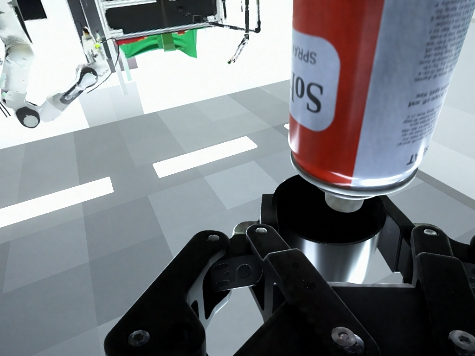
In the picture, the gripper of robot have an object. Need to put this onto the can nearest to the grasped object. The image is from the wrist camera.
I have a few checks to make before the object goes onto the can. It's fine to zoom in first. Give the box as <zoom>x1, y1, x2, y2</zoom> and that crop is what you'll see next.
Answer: <zoom>230, 130, 390, 290</zoom>
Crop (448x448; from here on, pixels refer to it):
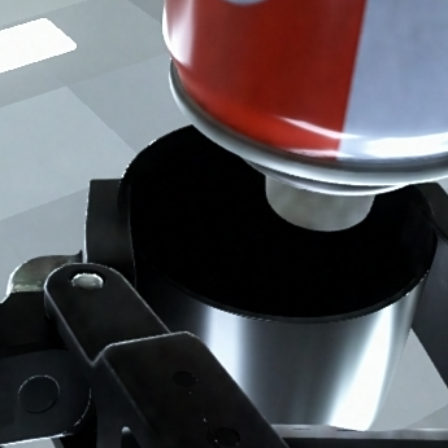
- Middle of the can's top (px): [317, 200]
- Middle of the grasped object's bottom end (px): [271, 204]
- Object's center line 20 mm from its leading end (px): [258, 285]
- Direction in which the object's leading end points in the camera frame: [-0.05, -0.80, -0.59]
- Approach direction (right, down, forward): [-0.07, -0.81, -0.58]
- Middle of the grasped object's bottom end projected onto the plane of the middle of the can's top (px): [272, 193]
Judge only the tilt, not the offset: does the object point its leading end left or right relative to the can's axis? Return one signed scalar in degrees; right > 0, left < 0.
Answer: +1
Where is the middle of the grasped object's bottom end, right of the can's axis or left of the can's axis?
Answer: Left
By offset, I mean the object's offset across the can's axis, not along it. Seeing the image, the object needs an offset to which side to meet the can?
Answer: The right
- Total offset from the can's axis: 7.2 mm
